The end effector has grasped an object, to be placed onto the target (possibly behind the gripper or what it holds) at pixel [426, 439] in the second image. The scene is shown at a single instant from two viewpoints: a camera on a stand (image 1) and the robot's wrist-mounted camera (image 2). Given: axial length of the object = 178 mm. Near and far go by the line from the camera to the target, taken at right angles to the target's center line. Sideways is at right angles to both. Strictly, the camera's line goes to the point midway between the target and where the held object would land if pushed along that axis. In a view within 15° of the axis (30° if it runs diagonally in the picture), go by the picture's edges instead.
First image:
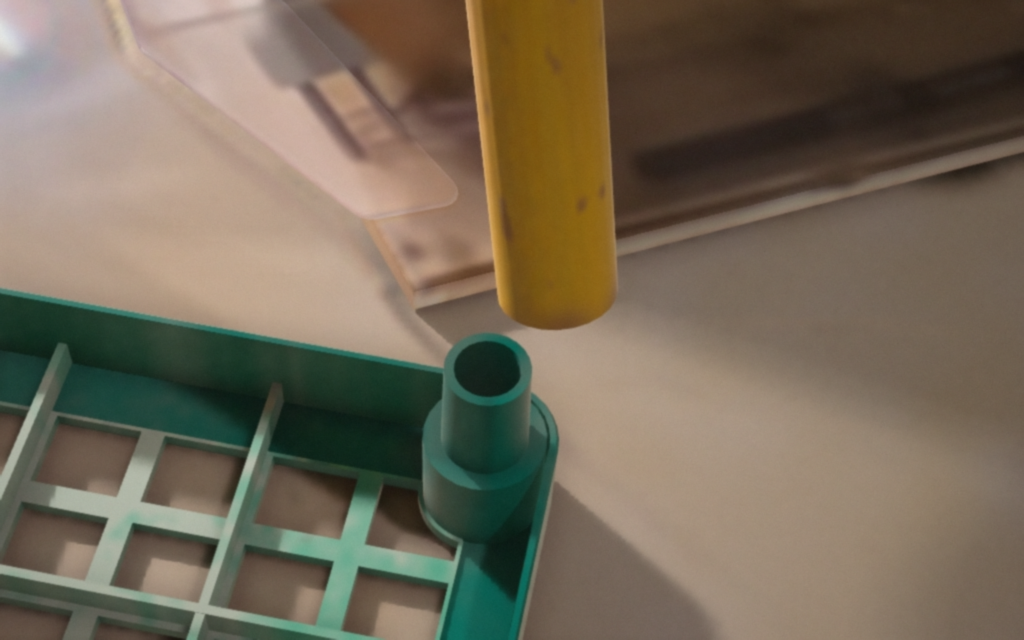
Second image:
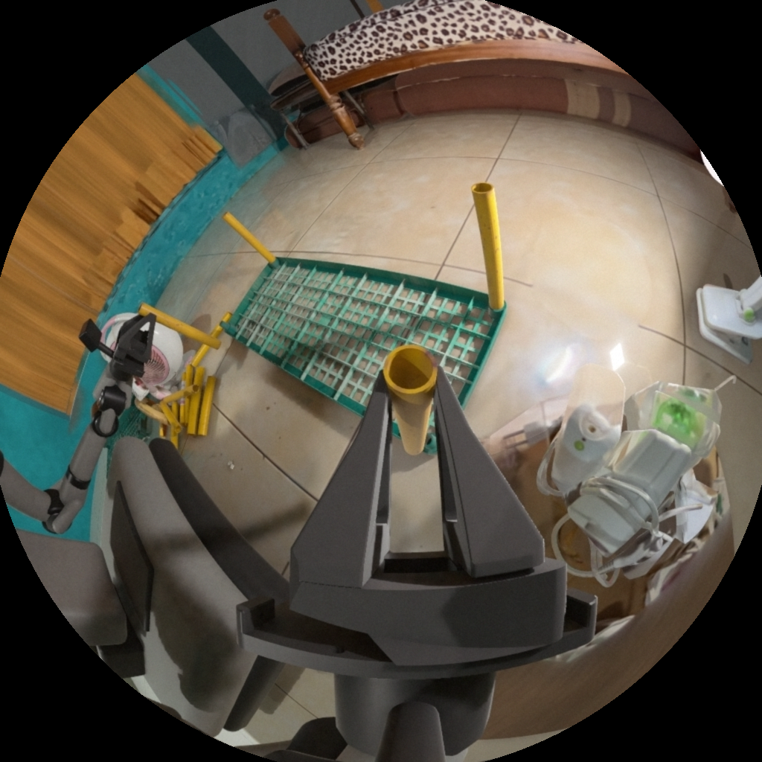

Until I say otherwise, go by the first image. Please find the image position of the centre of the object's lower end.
x=557, y=291
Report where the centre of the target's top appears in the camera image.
x=487, y=368
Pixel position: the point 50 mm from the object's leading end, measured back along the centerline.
x=535, y=21
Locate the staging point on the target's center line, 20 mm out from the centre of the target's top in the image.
x=490, y=300
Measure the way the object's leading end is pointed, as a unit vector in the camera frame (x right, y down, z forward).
[0.08, 0.77, 0.63]
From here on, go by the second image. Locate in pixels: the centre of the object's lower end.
x=413, y=445
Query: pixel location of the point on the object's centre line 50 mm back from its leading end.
x=413, y=435
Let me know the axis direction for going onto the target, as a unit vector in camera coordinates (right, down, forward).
[0.38, 0.34, 0.86]
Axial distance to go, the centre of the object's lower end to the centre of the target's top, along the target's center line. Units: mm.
26.8 mm
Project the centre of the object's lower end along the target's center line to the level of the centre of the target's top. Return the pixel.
x=420, y=448
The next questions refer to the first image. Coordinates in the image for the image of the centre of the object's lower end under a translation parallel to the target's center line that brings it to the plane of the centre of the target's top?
x=549, y=384
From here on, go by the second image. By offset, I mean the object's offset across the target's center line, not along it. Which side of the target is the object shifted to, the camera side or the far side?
The far side, 1.1 mm.
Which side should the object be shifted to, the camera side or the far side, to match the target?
The camera side, 1.1 mm.
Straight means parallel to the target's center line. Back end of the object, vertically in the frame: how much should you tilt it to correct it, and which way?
9°, down
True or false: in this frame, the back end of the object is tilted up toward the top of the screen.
True
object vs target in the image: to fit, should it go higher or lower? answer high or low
high
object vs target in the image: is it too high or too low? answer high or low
low
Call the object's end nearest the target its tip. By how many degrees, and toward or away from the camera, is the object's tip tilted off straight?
13 degrees, away from the camera.
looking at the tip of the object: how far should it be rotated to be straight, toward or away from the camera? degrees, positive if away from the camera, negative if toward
-13°
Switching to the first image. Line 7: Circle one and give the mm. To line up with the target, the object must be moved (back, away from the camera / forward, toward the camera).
Back, away from the camera, 2.4 mm
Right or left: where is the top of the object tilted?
left
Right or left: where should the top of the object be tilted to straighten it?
right
